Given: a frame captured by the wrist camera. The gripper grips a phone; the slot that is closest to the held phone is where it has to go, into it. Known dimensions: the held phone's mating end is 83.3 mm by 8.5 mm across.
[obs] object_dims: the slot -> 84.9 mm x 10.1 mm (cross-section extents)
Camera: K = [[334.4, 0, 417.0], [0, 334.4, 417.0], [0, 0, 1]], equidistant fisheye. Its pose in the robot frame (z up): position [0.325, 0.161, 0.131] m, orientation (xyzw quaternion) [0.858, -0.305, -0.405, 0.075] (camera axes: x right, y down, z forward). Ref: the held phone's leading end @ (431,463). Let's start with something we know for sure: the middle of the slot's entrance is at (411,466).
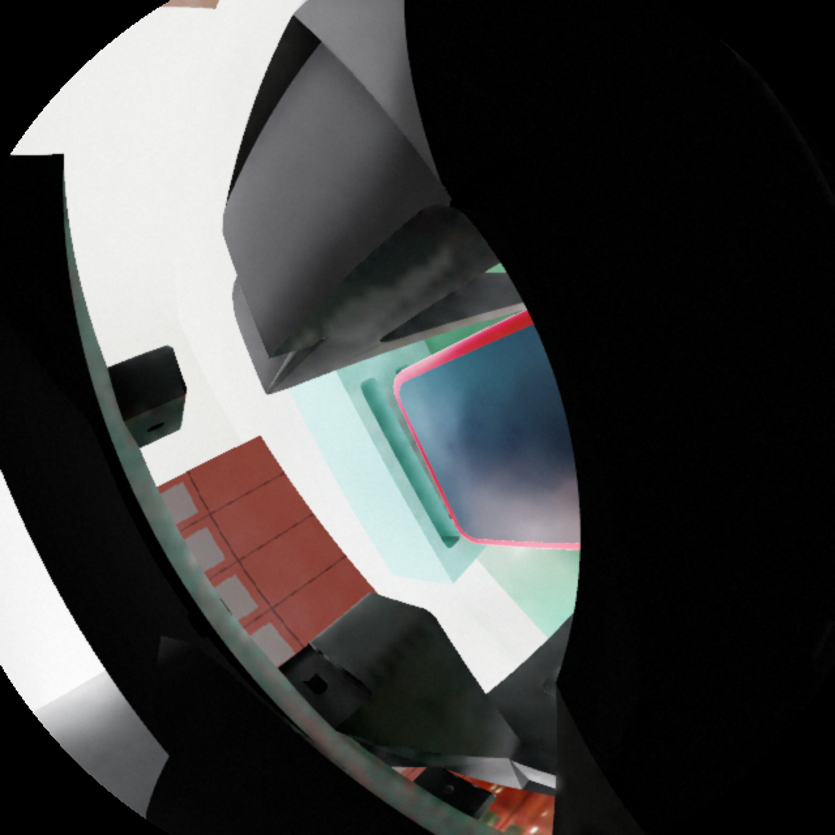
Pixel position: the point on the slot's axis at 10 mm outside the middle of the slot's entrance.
(426,462)
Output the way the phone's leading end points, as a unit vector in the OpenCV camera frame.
[-0.62, 0.19, 0.76]
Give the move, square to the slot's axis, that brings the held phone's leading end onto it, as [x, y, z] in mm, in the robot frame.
[0.7, 2.9, 6.6]
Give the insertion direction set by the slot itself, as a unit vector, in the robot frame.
[-0.98, 0.22, 0.00]
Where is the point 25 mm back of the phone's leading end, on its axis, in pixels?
(474,457)
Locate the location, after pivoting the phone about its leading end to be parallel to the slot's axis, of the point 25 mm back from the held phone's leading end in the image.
(473,452)
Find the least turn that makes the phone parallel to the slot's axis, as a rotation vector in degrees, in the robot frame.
[0, 2, 5]
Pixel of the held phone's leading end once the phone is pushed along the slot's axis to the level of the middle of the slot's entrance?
(424,465)
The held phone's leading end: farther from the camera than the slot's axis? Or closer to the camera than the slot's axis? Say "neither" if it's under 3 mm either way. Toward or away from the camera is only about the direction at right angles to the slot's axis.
Farther
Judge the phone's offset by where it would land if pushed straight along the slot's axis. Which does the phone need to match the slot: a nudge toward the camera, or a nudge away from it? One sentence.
It needs a nudge toward the camera.
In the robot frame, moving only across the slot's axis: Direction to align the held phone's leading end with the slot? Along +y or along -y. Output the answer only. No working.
+y
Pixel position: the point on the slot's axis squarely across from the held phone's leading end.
(418,464)
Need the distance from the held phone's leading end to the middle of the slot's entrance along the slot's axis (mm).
5.0
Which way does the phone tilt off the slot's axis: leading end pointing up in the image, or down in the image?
Up
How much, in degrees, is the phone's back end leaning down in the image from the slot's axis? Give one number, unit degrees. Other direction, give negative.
5
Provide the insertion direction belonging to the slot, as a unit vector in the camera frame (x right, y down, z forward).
[-0.60, 0.27, 0.75]
